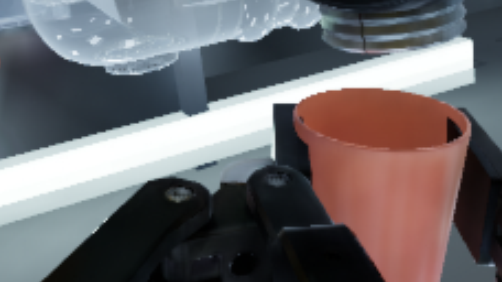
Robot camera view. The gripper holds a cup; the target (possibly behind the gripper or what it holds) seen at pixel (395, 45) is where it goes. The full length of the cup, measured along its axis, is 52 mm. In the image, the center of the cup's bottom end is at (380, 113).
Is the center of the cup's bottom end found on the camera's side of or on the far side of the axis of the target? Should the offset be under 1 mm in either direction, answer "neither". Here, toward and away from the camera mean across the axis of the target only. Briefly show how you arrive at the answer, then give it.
Leading end at (380, 113), target at (395, 45)
Gap along the axis ≈ 16.9 mm
Pushed straight on, it lands at (373, 43)
Its miss has a component of 3.7 px away from the camera
Scale that way ≈ 1.14 px/mm
Offset = 3.7 / 1.14 = 3.2 mm
=> Far side
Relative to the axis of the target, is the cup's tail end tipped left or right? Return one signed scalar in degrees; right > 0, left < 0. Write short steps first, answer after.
Leading end at (380, 113)
30 mm back along its center line: (373, 228)
If it were straight, that would be at (391, 228)
The difference has a component of 17.4 px left
At about 4.19 px/mm, that's 17.4 / 4.19 = 4.2 mm
Its tail end leans asin(4.2 / 30) = 8° that way, so its leading end points right
=> -8
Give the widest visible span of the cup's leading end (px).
179 px
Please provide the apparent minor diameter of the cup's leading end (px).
60 px
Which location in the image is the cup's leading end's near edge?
(382, 147)
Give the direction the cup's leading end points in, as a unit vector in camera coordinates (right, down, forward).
[0.00, -0.97, -0.23]
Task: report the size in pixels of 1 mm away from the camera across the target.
1.2
